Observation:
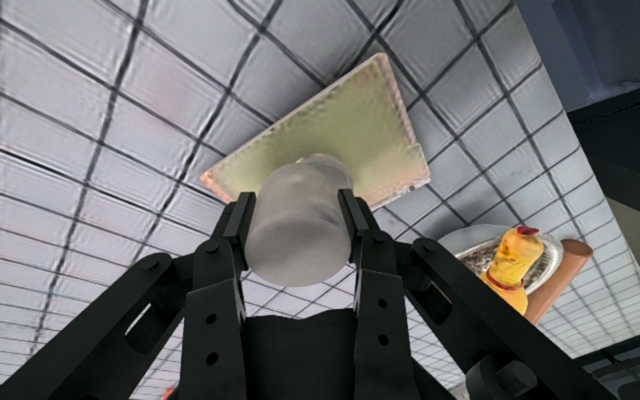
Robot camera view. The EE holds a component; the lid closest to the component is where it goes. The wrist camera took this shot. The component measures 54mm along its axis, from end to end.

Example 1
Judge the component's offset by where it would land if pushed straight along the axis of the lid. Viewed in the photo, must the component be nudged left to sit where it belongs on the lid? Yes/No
No

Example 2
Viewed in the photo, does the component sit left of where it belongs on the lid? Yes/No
Yes

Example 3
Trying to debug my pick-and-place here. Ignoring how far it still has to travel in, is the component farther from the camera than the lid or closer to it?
Closer

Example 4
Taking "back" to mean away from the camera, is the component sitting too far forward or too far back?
too far forward
